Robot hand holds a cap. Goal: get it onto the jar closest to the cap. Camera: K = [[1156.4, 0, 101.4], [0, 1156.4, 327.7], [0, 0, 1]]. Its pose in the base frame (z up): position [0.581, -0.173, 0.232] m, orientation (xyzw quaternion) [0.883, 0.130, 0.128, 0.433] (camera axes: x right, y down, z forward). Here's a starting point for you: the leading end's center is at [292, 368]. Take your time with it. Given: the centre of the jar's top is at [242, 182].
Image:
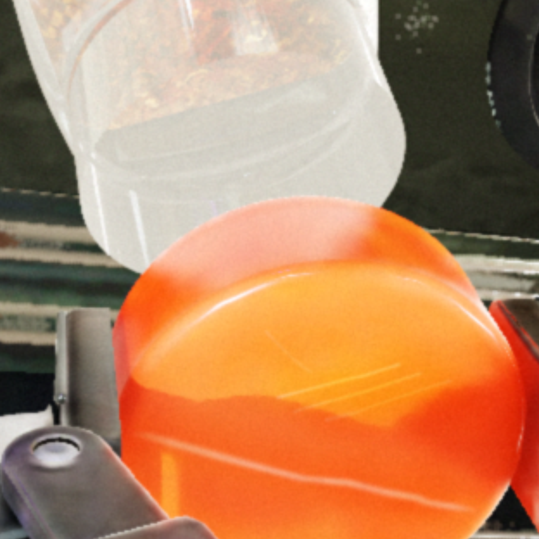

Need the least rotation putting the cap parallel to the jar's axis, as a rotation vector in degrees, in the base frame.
[21, 13, 0]
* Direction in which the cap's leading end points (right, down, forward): [-0.03, -0.49, 0.87]
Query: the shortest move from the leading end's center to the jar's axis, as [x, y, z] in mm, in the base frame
[-7.2, 9.6, 0.0]
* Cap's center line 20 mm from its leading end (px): [317, 446]
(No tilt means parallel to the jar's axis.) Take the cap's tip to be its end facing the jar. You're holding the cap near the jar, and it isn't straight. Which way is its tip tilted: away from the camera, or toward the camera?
away
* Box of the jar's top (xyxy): [81, 52, 405, 285]
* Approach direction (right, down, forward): [-0.11, -0.80, 0.59]
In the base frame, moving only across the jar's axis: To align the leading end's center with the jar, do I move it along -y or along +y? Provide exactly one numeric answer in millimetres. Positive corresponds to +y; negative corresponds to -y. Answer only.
9.6
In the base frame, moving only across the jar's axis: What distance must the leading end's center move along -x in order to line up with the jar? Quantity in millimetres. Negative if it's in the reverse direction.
7.2
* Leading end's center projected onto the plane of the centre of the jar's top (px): [256, 230]
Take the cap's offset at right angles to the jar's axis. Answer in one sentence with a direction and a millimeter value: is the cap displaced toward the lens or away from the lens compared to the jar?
It is displaced 12.0 mm away from the lens.
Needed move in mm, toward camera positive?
12.0 mm
